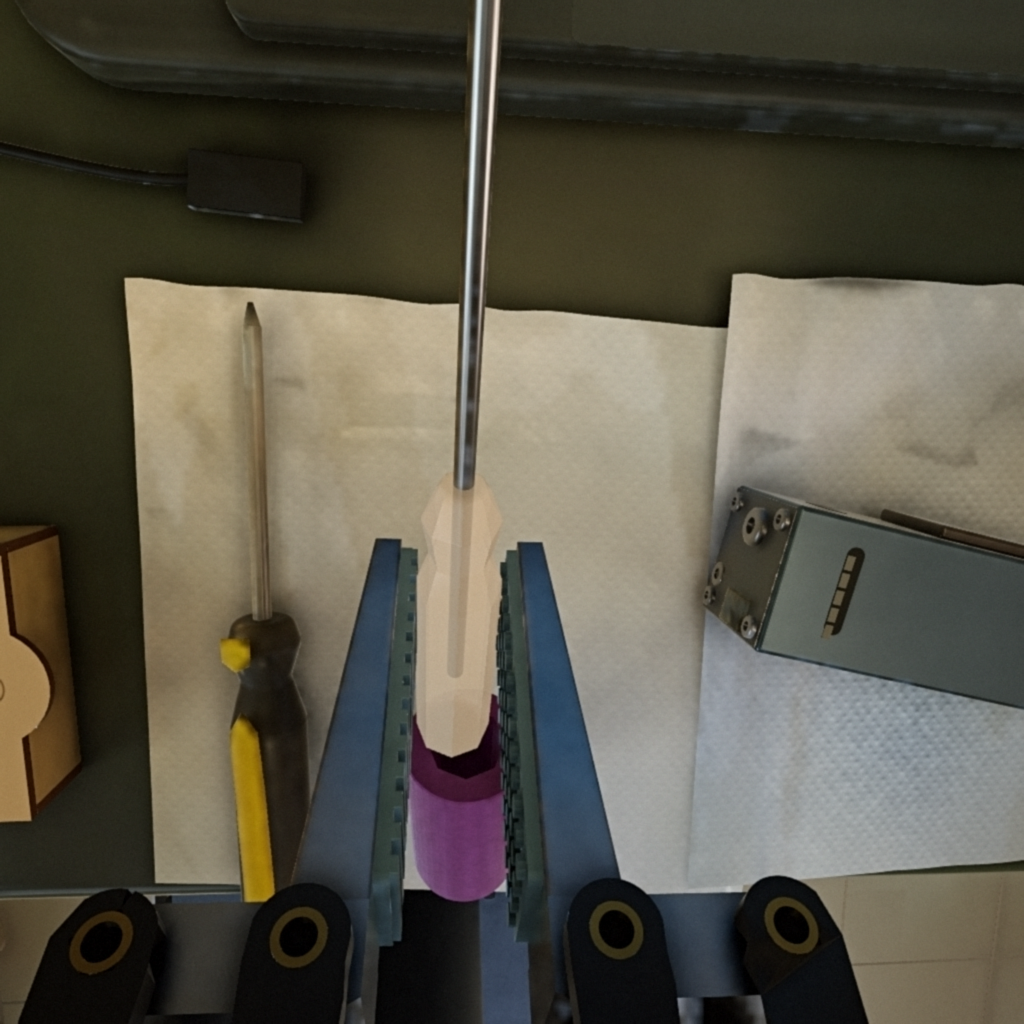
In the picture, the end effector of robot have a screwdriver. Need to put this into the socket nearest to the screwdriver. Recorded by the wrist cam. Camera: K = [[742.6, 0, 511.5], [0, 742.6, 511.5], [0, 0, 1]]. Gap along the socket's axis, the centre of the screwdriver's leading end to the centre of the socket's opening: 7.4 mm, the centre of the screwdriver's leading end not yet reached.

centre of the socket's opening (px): (466, 742)
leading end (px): (452, 727)
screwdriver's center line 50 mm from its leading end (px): (459, 583)
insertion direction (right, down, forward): [-0.05, 0.72, 0.69]
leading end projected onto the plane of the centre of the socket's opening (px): (452, 744)
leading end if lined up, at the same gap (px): (466, 725)

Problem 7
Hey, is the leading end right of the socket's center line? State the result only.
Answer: no

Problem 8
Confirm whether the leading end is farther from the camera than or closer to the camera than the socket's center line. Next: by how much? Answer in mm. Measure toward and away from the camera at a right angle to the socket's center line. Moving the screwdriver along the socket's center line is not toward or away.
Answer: closer, 0.4 mm

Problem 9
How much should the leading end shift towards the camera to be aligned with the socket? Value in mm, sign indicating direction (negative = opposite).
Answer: -0.4

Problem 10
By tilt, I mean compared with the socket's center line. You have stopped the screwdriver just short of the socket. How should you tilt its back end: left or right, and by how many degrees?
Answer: Left, 2°
